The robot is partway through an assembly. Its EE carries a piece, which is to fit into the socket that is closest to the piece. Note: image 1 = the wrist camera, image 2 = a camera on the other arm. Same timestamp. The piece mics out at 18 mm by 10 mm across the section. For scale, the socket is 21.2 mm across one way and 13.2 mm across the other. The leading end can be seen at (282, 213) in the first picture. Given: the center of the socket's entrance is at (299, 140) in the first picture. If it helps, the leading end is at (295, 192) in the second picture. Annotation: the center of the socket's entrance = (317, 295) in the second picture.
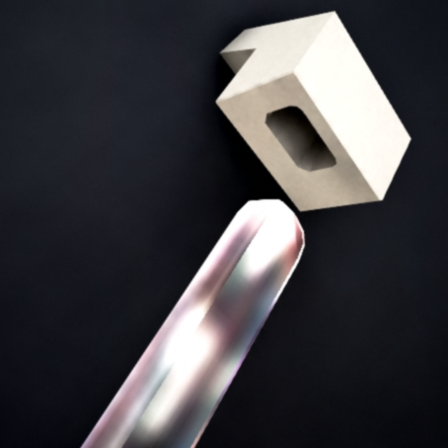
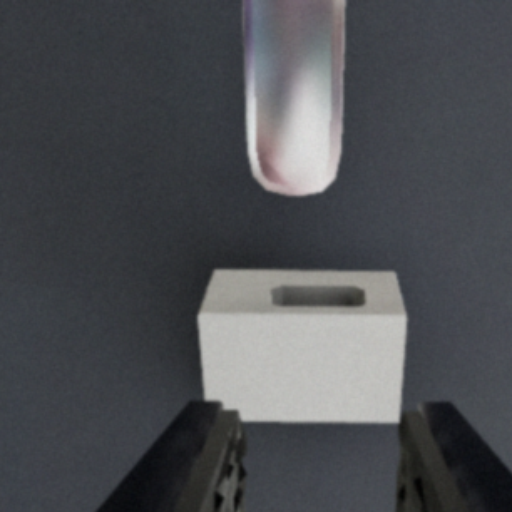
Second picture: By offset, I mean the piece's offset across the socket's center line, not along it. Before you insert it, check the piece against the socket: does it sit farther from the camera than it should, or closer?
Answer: Closer
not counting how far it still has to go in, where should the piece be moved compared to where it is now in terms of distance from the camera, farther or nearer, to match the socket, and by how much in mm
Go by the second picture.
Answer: farther, 3.2 mm
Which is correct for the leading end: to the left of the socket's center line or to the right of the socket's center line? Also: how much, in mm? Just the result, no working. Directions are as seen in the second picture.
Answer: 4.8 mm left
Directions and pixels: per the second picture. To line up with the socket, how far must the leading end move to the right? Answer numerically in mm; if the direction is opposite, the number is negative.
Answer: 4.8
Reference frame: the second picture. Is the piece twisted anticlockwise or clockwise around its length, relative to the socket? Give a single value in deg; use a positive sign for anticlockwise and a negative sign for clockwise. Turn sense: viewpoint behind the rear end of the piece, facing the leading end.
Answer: -3
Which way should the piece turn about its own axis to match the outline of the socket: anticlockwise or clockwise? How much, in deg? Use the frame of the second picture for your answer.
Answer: 3° anticlockwise
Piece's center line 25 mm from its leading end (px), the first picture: (233, 294)
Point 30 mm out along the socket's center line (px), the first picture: (248, 223)
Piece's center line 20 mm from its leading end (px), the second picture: (294, 81)
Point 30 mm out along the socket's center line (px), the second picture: (318, 151)
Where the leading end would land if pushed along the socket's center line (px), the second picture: (296, 300)
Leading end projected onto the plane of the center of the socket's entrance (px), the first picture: (318, 151)
